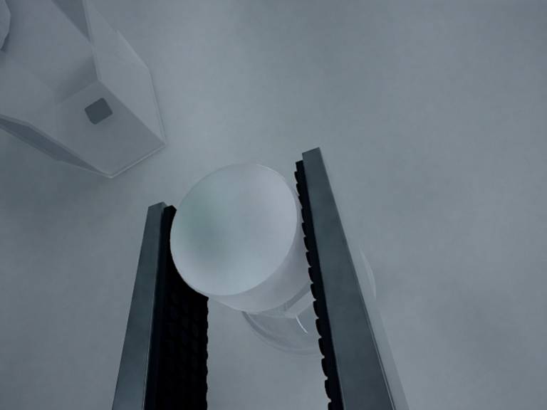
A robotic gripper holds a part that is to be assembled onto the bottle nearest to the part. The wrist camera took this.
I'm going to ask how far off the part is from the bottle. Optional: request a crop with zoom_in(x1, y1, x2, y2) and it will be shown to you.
zoom_in(130, 110, 390, 370)
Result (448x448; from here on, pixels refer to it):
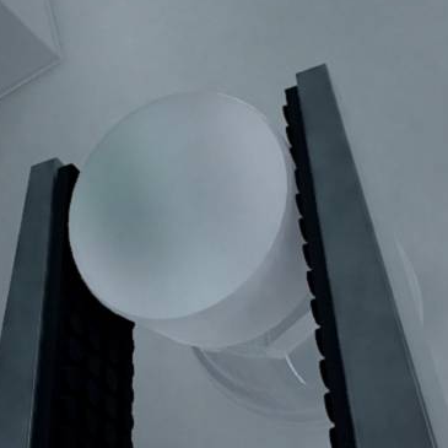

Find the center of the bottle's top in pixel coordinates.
x=242, y=270

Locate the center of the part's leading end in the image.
x=225, y=240

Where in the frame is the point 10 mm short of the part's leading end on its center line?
x=198, y=219

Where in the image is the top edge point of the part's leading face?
x=231, y=141

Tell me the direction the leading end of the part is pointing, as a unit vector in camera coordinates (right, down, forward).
[0.35, 0.38, 0.86]

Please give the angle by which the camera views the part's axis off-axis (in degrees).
29

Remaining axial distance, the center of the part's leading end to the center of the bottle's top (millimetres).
Can't tell exactly from nearly end-on: probably 0 to 15 mm. A look from the side would help.

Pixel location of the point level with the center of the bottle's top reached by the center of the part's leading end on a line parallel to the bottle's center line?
x=231, y=245

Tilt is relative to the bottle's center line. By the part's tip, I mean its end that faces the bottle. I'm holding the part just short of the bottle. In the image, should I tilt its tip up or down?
Up

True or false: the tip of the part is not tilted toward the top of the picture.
True

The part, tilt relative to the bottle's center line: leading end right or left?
Right

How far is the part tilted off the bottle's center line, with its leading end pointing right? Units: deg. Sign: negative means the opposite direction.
11

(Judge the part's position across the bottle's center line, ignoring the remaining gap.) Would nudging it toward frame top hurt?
Yes
